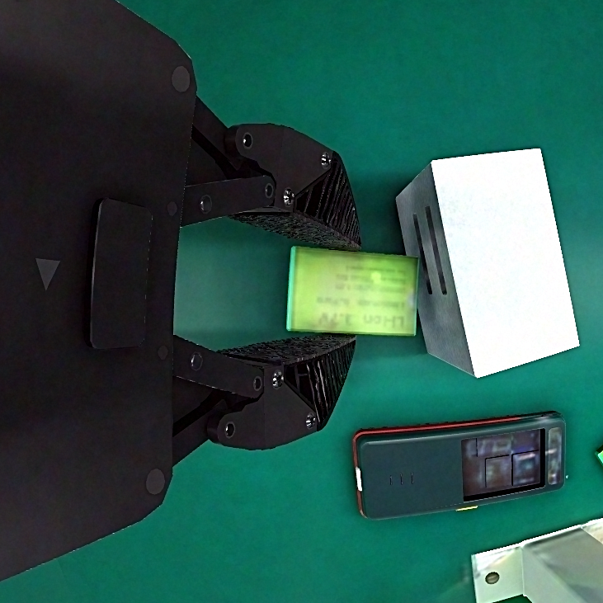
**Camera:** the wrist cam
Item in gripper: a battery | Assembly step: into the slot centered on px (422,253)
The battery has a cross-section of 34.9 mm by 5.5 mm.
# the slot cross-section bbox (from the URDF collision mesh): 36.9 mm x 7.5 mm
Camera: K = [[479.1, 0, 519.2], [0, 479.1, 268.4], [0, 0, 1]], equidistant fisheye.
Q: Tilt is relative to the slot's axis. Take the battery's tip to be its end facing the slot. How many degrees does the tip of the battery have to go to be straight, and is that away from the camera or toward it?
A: 4°, toward the camera
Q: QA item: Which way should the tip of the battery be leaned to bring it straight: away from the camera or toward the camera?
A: The tip should be leaned 4° toward the camera.
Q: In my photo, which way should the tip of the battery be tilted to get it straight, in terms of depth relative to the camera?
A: Toward the camera
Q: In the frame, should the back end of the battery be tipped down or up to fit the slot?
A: down
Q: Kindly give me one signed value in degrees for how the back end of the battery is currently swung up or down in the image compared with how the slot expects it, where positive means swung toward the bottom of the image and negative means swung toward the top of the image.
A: -16°
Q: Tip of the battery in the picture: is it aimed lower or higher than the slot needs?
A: lower
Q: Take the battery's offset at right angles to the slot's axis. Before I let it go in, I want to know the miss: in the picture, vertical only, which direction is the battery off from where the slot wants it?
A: Down
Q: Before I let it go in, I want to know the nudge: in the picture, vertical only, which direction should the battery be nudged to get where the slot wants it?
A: Up
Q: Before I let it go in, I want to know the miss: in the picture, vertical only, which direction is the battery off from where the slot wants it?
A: Down
